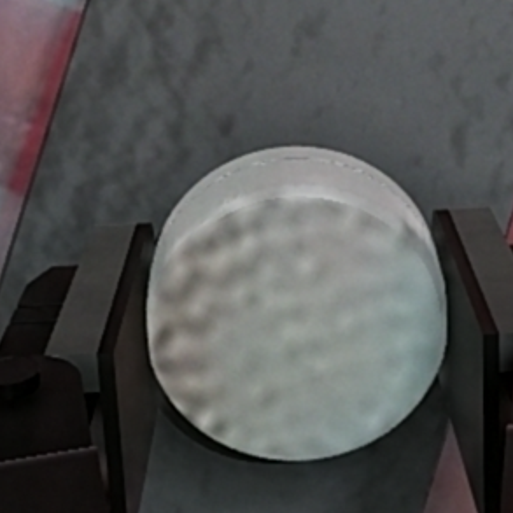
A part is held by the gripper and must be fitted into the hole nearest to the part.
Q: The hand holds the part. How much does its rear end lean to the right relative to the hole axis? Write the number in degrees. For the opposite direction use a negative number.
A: 2

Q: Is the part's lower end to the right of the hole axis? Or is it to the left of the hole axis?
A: Right

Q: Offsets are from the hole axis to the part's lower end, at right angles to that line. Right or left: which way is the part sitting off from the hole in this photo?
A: right

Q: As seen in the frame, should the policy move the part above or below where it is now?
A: Below

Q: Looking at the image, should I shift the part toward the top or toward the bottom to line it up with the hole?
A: Shift it toward the bottom of the image.

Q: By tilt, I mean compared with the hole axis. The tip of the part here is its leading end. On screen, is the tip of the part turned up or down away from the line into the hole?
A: up

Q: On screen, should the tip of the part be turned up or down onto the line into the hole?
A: down
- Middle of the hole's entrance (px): (271, 320)
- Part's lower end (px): (295, 280)
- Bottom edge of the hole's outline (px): (271, 463)
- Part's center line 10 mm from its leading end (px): (297, 317)
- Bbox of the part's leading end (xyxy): [153, 146, 437, 406]
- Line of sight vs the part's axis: 26°
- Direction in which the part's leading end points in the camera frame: [-0.04, -0.27, 0.96]

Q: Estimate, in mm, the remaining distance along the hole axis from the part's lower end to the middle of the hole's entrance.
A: Hard to tell from nearly end-on: roughly 14 to 33 mm. A look from the side would help.
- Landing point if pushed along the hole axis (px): (297, 256)
